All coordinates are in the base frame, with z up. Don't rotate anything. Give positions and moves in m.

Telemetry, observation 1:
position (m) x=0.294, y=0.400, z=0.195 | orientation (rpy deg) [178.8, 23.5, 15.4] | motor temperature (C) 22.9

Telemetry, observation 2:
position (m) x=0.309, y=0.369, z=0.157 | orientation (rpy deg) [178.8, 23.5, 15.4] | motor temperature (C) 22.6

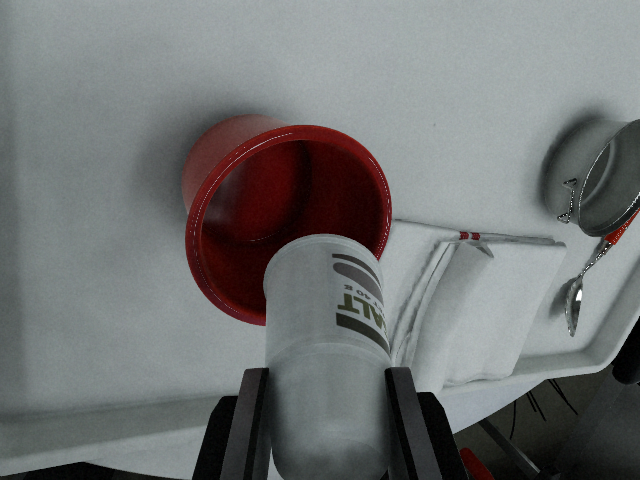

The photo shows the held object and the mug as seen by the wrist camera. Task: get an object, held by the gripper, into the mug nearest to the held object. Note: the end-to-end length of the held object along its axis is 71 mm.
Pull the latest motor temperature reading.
22.6 C
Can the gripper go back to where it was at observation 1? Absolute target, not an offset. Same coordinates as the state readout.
x=0.294, y=0.400, z=0.195
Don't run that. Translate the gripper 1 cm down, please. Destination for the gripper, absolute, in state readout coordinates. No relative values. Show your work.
Now at x=0.309, y=0.369, z=0.157
Move by x=0.000, y=0.000, z=-0.010
x: 0.309 + 0.000 = 0.309
y: 0.369 + 0.000 = 0.369
z: 0.157 - 0.010 = 0.147
So: x=0.309, y=0.369, z=0.147
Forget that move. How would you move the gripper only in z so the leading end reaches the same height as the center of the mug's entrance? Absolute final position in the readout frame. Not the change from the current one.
x=0.309, y=0.369, z=0.134
